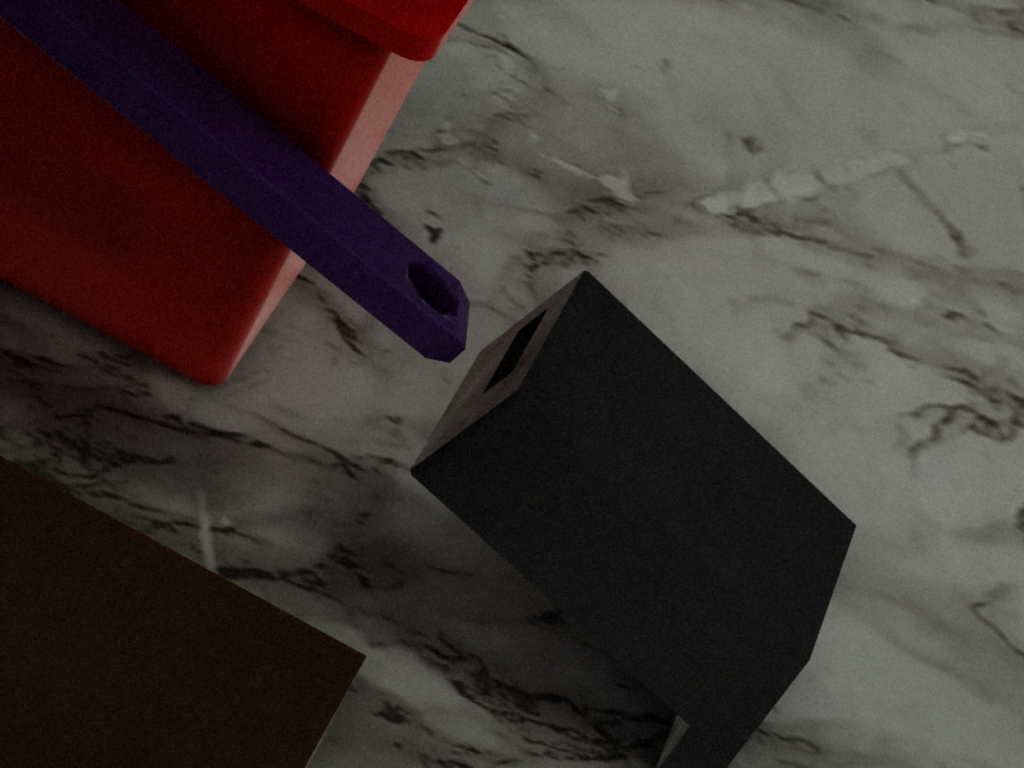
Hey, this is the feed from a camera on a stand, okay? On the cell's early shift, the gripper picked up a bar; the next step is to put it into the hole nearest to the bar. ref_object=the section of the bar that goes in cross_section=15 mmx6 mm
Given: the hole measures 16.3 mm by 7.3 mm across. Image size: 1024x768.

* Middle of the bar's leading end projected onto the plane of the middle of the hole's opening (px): [498, 368]

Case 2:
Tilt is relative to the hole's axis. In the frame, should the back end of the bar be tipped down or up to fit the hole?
up

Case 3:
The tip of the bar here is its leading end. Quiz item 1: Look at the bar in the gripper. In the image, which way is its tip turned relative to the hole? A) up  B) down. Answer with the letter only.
A
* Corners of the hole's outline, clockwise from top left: [518, 330], [548, 307], [512, 371], [481, 395]
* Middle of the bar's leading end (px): [460, 333]

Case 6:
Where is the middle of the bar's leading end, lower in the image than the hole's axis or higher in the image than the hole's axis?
Lower

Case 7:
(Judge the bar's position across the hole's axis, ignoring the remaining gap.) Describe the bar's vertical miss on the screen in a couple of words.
Too far down

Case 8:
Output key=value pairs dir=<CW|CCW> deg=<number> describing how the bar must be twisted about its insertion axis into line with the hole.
dir=CW deg=15
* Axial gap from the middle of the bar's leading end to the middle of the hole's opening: 7.8 mm
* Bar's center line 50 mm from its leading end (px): [195, 117]
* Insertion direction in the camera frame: [0.72, 0.66, 0.21]

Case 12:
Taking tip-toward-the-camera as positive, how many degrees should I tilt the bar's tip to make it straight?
9 degrees

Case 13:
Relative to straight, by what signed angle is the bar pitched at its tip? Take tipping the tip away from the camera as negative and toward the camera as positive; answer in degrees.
-9°
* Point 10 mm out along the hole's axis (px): [466, 305]
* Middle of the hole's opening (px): [515, 350]
